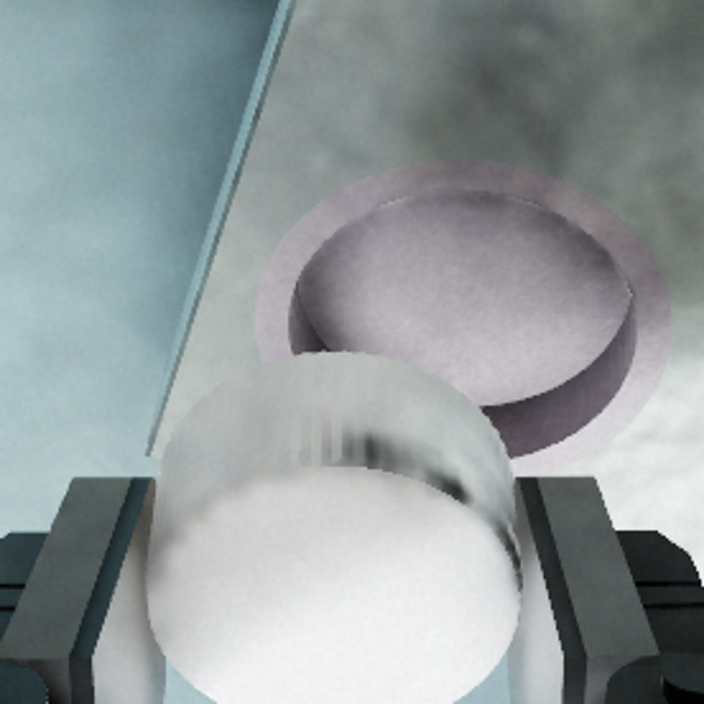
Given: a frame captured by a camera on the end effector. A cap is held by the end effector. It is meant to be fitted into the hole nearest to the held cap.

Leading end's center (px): [336, 486]
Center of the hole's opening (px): [462, 336]
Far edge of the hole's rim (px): [448, 463]
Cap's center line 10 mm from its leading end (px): [335, 562]
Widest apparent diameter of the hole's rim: 349 px
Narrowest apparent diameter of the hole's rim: 271 px
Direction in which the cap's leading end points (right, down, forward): [-0.02, -0.66, 0.75]
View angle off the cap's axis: 40°
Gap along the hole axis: 3.01 cm
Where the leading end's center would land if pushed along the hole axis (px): [359, 281]
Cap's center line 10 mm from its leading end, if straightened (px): [327, 567]

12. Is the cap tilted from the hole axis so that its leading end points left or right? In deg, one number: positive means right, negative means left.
-4

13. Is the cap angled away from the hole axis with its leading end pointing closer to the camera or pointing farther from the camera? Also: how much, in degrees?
4° farther

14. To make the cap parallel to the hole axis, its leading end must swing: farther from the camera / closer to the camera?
Closer

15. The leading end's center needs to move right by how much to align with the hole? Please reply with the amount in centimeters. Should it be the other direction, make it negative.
1.09

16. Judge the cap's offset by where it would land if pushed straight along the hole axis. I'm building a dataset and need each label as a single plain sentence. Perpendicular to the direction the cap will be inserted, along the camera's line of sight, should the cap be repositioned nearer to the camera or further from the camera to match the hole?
It should be repositioned further from the camera.
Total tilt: 5°
